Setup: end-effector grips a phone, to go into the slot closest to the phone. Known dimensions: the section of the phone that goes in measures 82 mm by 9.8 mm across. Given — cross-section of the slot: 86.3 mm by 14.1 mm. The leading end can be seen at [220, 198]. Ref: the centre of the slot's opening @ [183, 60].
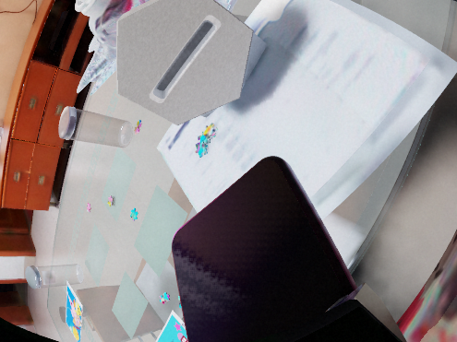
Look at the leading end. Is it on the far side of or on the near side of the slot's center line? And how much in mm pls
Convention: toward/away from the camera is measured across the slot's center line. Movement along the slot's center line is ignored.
30 mm to the far side

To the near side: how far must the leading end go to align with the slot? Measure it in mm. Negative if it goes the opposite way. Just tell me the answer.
30

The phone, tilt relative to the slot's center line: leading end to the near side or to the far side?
near side

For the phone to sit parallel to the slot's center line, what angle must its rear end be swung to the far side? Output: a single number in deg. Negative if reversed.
-4

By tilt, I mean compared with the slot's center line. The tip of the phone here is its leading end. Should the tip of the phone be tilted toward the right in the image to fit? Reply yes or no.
yes

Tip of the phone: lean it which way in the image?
Right

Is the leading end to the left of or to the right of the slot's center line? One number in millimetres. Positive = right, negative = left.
1

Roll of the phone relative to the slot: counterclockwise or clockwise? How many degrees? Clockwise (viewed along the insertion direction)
5° clockwise

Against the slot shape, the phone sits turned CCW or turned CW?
CW
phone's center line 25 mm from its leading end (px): [233, 238]
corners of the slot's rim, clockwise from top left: [205, 18], [218, 27], [163, 100], [151, 93]
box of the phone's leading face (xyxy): [176, 154, 272, 232]
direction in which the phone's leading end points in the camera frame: [-0.22, -0.64, 0.73]
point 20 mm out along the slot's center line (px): [185, 67]

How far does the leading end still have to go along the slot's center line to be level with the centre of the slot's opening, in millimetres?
Unclear at this size: roughly 119 to 145 mm. A closer look would settle it.
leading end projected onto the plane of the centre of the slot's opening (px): [191, 89]
